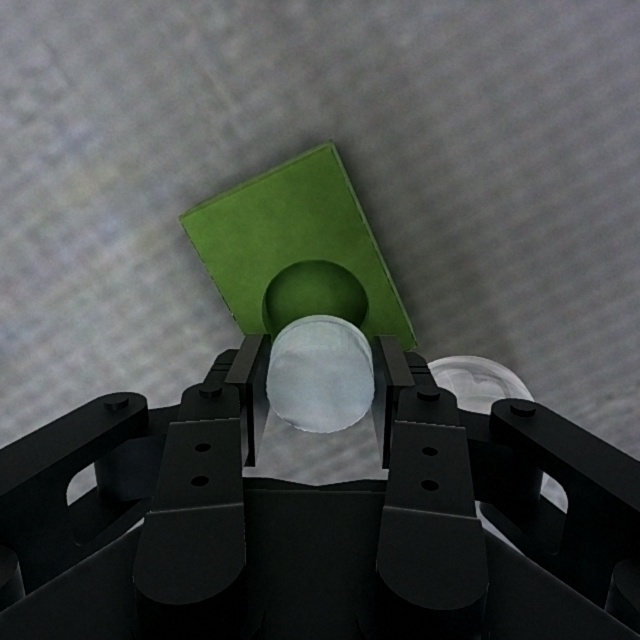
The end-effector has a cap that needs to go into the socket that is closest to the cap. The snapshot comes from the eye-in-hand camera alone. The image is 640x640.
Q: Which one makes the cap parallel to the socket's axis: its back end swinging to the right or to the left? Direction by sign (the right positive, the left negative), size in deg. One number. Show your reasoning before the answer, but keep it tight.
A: Leading end at (321, 360)
10 mm back along its center line: (320, 379)
If it were straight, that would be at (319, 376)
The difference has a component of 0.5 px to the right
At about 3.54 px/mm, that's 0.5 / 3.54 = 0.1 mm
Its back end leans asin(0.1 / 10) = 1° that way, so its leading end points to the left
Final answer: -1
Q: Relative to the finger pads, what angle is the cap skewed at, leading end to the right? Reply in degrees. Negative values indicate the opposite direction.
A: 1
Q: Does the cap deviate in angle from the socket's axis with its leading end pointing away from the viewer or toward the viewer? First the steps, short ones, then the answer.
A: Leading end at (321, 360)
10 mm back along its center line: (320, 379)
If it were straight, that would be at (319, 376)
The difference has a component of 3.3 px away from the viewer
At about 3.12 px/mm, that's 3.3 / 3.12 = 1.1 mm
Its back end leans asin(1.1 / 10) = 6° that way, so its leading end points toward the viewer
Final answer: Toward
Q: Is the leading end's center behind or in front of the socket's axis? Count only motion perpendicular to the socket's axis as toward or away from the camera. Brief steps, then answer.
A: Leading end at (321, 360), socket at (315, 312)
Gap along the axis ≈ 21.0 mm
Pushed straight in, it lands at (323, 332)
Its miss has a component of 18.6 px away from the viewer
Scale that way ≈ 2.77 px/mm
Offset = 18.6 / 2.77 = 6.7 mm
Final answer: Behind
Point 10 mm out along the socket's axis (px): (313, 324)
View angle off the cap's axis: 33°
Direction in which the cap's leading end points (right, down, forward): [0.03, -0.48, 0.88]
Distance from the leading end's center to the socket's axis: 7.5 mm
